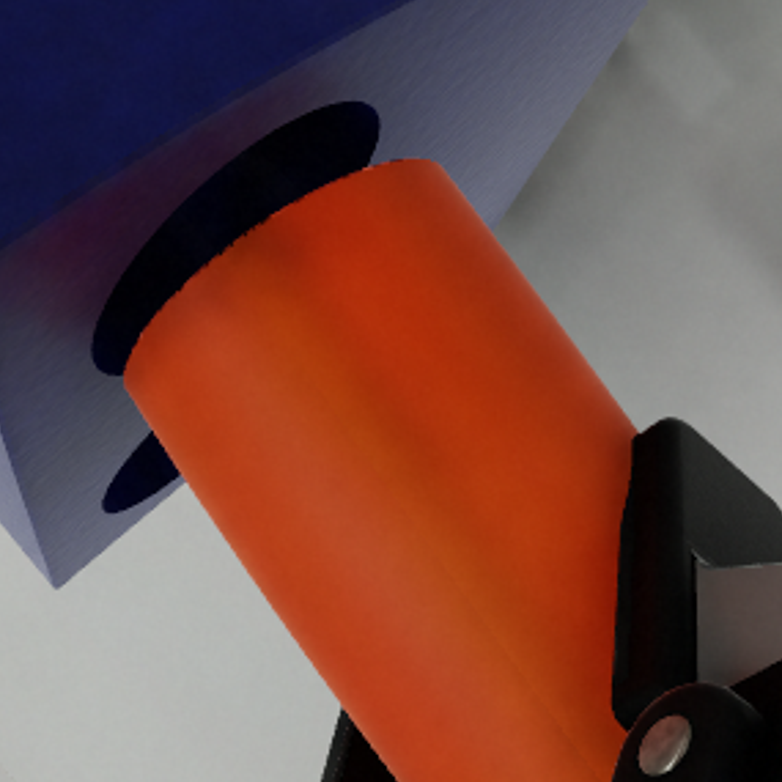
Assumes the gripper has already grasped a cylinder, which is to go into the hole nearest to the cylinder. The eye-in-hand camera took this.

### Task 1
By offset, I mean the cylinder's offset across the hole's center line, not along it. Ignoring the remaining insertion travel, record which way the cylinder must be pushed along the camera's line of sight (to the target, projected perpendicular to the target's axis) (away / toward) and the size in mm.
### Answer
Away, 3 mm

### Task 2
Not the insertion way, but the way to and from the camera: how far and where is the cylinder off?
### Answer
3 mm too close to the camera

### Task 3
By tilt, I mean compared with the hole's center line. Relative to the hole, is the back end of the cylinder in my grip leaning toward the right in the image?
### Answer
No

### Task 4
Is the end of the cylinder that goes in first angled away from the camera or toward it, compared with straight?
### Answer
away
